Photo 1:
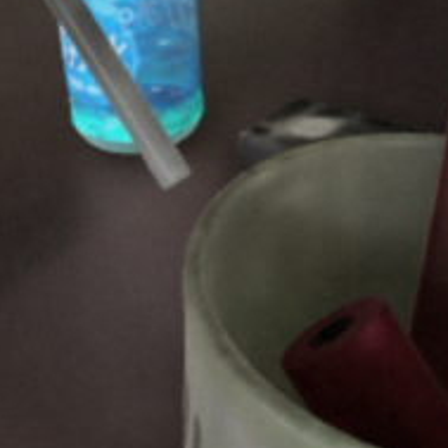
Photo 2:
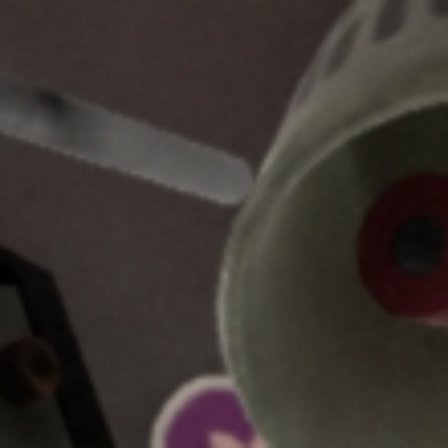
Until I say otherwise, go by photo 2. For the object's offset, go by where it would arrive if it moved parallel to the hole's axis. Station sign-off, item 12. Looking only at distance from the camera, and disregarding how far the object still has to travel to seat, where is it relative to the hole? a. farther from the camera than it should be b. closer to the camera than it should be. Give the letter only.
a

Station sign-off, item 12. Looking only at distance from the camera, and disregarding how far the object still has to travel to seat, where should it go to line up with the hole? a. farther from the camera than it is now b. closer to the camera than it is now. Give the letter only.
b

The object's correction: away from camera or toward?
Toward the camera.
